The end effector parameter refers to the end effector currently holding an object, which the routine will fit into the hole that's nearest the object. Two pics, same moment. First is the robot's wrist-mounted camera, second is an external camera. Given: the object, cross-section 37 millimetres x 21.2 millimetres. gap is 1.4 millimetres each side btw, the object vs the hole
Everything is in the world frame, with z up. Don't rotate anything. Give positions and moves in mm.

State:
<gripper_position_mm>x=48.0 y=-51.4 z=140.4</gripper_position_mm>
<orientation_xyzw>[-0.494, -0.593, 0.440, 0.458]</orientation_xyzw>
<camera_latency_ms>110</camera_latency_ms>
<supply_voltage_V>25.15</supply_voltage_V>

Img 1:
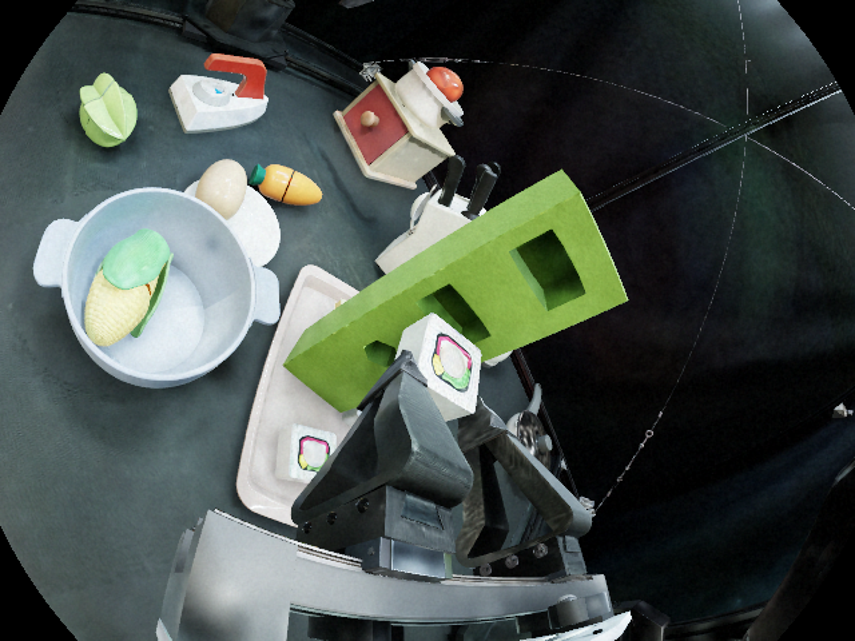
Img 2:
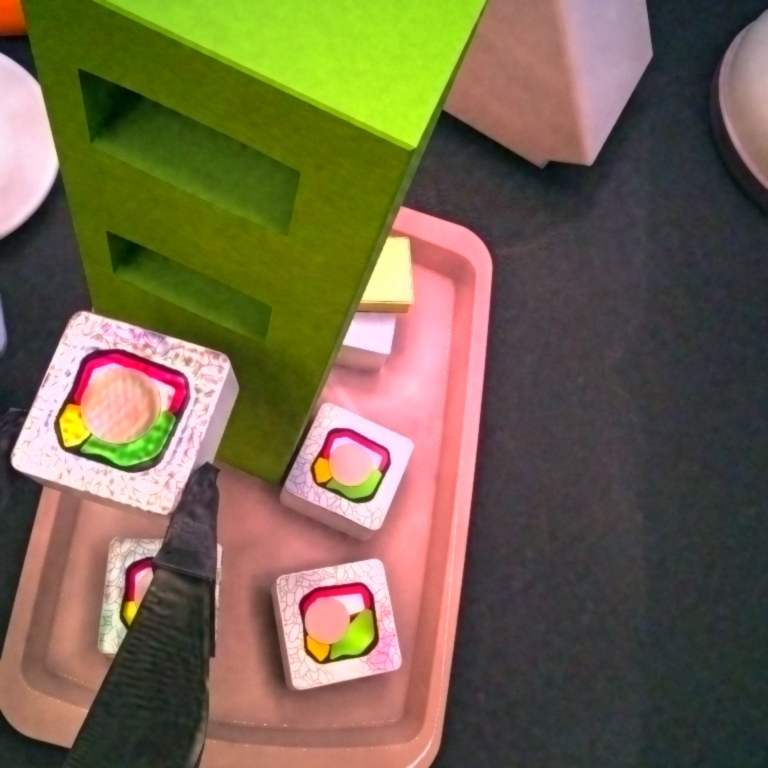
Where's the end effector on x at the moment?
48.0

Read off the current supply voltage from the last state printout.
25.15 V
